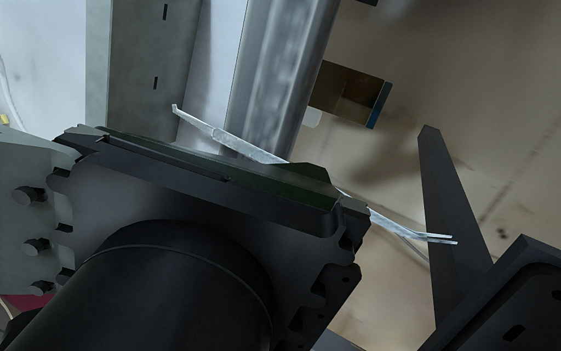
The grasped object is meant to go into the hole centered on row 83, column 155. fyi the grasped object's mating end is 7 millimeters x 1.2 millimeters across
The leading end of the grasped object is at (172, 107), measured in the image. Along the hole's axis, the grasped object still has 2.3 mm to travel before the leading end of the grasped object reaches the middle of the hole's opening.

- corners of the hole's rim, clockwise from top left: (154, 76), (157, 76), (156, 89), (153, 89)
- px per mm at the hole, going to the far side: 1.1
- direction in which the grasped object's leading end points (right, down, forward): [-0.87, -0.46, 0.17]
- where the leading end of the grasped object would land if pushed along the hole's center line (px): (169, 105)
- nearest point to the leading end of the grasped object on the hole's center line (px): (158, 84)
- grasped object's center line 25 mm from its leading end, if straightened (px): (201, 123)

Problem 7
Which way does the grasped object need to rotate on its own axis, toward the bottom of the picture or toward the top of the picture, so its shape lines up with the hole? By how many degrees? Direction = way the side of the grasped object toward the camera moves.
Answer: Can't tell exactly from this view: somewhere between 15° up and 15° down. I'd look again from closer, or from another side.

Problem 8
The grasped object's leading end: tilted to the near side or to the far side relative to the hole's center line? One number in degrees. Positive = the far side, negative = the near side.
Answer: -1

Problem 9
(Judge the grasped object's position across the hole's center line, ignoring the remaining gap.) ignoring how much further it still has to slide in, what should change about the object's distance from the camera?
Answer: make it closer

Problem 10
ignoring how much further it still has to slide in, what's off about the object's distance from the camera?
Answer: it's too far

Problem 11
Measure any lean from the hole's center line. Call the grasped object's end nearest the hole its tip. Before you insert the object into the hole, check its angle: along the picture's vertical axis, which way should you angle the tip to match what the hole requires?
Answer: Up

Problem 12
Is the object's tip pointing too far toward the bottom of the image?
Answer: Yes

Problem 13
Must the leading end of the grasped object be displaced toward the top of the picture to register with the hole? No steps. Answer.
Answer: yes

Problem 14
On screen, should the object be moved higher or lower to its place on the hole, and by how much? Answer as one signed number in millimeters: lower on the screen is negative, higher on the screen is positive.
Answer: +8.3 mm

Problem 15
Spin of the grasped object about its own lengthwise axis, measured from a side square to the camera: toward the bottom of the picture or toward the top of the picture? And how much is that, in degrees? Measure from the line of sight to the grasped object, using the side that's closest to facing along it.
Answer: Can't tell exactly from this view: somewhere between 12° down and 41° down. I'd look again from closer, or from another side.
